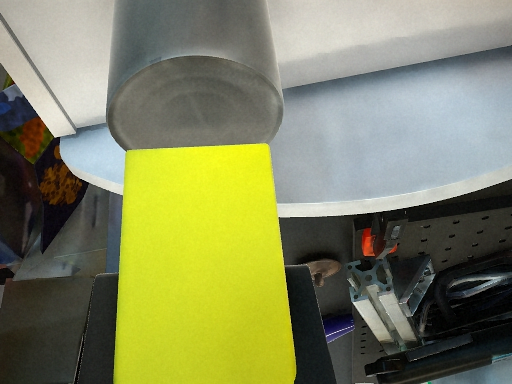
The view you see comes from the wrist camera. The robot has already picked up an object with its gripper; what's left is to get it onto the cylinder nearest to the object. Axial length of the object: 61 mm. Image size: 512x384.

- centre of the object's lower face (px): (201, 185)
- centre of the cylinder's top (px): (196, 119)
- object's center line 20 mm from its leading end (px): (204, 265)
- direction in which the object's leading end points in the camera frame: [-0.08, -0.82, 0.56]
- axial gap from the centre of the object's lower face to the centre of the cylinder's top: 21.2 mm
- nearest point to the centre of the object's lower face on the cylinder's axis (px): (199, 190)
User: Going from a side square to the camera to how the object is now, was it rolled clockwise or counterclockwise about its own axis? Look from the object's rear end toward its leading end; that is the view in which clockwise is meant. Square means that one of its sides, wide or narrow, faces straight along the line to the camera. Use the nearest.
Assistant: counterclockwise
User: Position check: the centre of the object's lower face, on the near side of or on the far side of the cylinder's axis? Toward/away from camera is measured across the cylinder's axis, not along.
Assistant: near side
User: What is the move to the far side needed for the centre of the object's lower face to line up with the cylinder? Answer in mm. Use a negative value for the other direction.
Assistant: 1.7
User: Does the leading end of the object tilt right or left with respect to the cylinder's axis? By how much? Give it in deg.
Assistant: right, 1°
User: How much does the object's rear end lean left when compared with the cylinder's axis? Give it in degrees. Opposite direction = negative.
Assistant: 1
